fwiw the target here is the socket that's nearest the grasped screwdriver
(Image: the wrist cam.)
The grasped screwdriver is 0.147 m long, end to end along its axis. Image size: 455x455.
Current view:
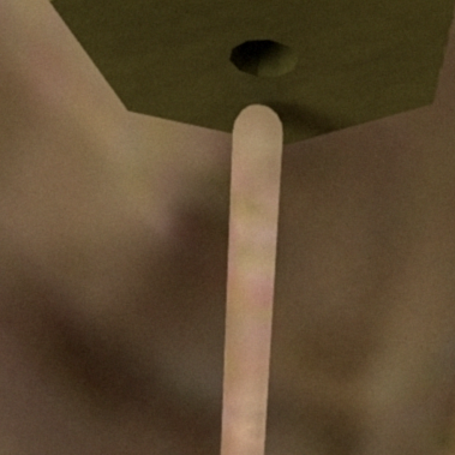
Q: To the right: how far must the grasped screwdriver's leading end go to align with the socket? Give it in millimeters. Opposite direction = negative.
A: 0.2
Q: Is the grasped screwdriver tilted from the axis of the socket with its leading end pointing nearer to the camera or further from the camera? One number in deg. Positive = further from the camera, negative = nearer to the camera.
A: -14.0
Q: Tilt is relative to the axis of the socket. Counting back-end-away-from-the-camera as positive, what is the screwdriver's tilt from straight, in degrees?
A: 14.0 degrees
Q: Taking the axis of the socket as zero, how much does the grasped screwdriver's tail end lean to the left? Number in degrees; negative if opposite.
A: 1.5
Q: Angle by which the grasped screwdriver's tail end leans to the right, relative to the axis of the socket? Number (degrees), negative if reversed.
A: -1.5
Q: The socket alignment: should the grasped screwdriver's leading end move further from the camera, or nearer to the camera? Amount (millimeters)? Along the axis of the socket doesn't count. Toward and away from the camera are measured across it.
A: nearer, 5.6 mm
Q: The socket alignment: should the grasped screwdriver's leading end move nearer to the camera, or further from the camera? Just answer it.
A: nearer
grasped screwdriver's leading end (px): (259, 105)
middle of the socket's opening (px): (263, 59)
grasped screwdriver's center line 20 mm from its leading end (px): (246, 361)
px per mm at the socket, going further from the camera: 7.8
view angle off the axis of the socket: 62.6 degrees
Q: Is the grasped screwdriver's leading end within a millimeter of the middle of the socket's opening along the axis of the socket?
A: yes
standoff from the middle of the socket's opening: 0.5 mm
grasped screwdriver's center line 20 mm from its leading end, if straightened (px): (252, 363)
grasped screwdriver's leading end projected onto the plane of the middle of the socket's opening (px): (259, 98)
